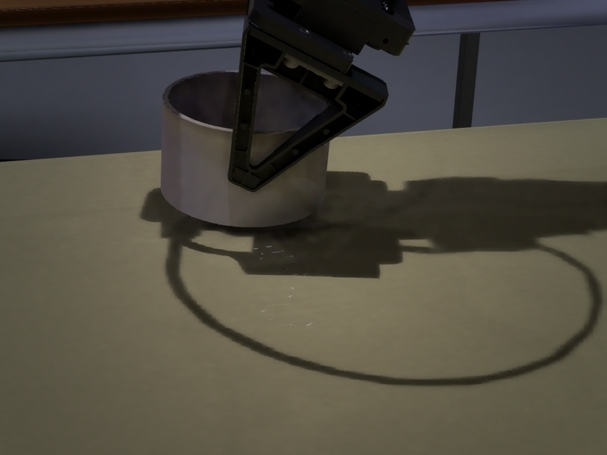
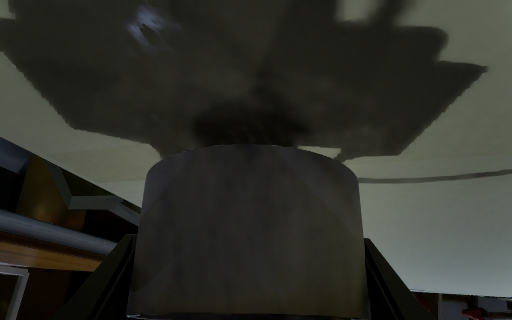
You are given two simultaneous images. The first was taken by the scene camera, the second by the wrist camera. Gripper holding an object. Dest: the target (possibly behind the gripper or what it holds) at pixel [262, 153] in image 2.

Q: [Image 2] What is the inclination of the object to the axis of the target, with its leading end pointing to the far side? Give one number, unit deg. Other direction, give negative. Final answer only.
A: 3
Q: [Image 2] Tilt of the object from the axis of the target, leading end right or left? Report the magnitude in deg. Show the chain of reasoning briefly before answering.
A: Leading end at x=252, y=189
30 mm back along its center line: x=250, y=267
If it were straight, that would be at x=245, y=267
The difference has a component of 4.5 px right
At about 2.72 px/mm, that's 4.5 / 2.72 = 1.7 mm
Its rear end leans asin(1.7 / 30) = 3° that way, so its leading end points left
=> 3 degrees left
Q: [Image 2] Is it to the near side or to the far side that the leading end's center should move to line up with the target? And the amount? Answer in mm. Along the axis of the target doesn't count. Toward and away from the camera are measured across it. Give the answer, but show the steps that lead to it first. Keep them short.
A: Image 2: leading end at x=252, y=189, target at x=262, y=153
Image 1: leading end at x=242, y=189, target at x=230, y=224
Let g be the gap along the axis, d the offset away from image 2's camera, and s the offset to the right in image 2
s ≈ -3.1 mm
In image 2 it looks 14.7 mm out along the axis: 0.93 g + 0.38 d = 14.7
In image 1 it looks 6.1 mm across the axis (right is positive): -1.0 d - 0.05 s = 6.1
Solving: g = 18.2 mm, d = -5.9 mm
=> 5.9 mm to the far side
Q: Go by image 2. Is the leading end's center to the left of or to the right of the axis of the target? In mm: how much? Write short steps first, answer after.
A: Leading end at x=252, y=189, target at x=262, y=153
Gap along the axis ≈ 18.3 mm
Pushed straight on, it lands at x=255, y=147
Its miss has a component of 7.2 px left
Scale that way ≈ 2.38 px/mm
Offset = 7.2 / 2.38 = 3.0 mm
=> 3.0 mm left
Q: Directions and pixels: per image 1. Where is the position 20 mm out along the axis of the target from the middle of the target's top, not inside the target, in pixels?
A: x=230, y=188
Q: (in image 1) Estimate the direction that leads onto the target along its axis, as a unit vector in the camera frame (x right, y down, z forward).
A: [-0.03, 0.91, 0.42]
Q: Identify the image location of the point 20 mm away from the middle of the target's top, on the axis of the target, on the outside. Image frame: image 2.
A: x=259, y=198
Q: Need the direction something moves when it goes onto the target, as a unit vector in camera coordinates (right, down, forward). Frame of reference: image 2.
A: [0.08, -0.93, 0.36]
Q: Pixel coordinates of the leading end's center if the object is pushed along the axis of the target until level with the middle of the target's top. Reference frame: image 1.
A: x=242, y=222
